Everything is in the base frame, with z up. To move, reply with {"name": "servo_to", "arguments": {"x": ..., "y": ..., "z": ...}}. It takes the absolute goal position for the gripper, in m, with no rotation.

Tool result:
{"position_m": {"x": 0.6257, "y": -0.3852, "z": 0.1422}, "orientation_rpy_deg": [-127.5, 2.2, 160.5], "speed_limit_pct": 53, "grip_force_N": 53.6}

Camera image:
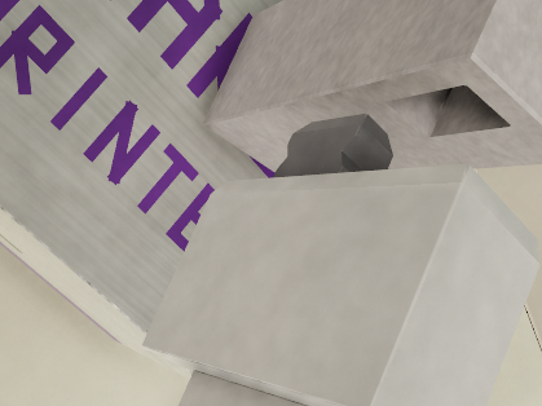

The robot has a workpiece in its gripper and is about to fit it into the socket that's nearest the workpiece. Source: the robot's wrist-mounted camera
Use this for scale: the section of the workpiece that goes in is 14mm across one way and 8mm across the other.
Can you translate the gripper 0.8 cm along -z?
{"name": "servo_to", "arguments": {"x": 0.6257, "y": -0.3852, "z": 0.1342}}
